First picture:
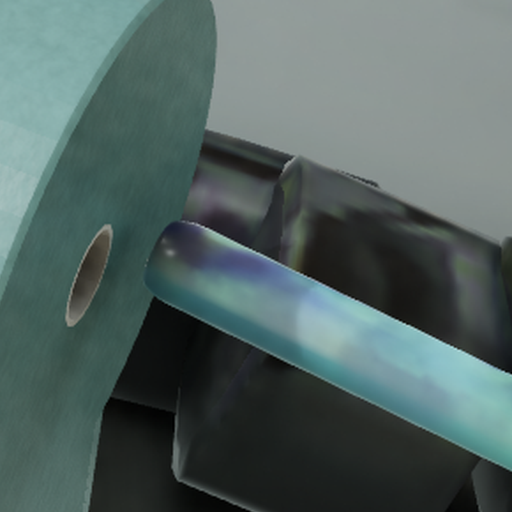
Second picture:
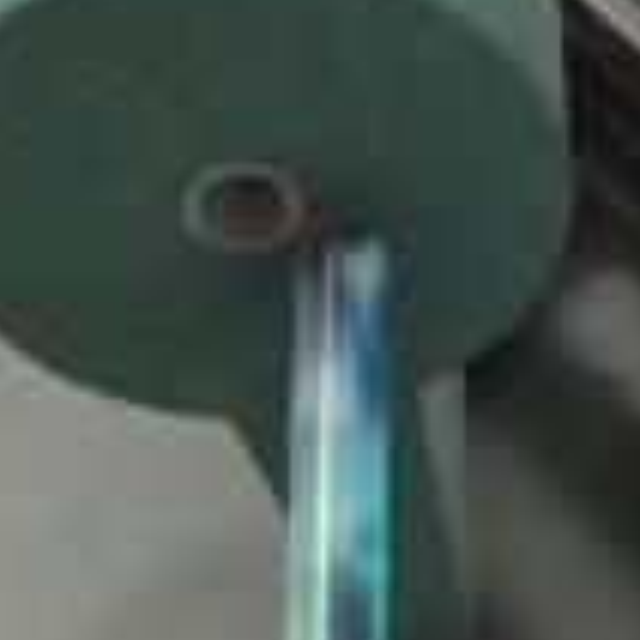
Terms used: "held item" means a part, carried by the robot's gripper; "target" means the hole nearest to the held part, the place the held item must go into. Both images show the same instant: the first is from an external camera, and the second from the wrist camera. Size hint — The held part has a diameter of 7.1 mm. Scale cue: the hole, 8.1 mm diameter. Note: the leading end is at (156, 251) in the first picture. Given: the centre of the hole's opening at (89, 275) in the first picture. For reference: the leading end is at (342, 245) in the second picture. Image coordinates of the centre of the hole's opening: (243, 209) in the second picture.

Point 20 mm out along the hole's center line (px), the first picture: (309, 362)
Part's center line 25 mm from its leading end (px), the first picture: (422, 380)
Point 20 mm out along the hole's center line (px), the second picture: (238, 398)
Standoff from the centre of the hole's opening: 3.1 mm
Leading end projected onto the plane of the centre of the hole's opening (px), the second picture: (342, 218)
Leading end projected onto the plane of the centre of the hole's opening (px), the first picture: (123, 238)

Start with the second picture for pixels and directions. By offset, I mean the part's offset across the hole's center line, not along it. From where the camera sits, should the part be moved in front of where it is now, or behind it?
in front

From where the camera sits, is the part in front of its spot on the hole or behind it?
behind

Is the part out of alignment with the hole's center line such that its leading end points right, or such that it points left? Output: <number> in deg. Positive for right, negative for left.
+1

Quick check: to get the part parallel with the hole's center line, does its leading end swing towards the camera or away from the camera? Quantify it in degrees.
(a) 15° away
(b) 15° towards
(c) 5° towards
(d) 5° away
d

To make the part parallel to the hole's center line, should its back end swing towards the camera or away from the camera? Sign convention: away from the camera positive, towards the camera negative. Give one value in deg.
-5
